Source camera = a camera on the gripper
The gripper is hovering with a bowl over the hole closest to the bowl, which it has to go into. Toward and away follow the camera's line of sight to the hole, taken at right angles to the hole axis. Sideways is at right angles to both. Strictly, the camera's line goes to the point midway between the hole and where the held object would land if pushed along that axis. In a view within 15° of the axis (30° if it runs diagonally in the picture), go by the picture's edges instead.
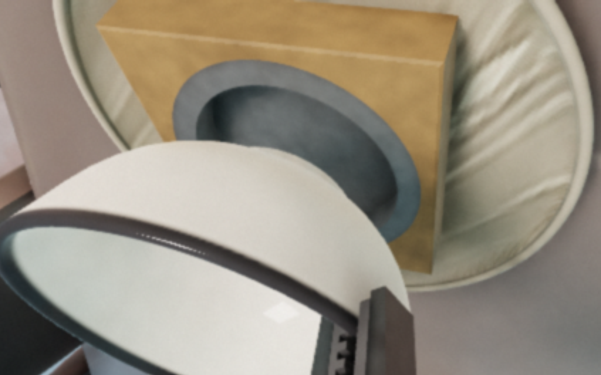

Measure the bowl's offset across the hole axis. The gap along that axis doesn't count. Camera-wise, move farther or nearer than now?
Farther

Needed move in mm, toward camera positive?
-13.0 mm

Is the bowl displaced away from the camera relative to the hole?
No
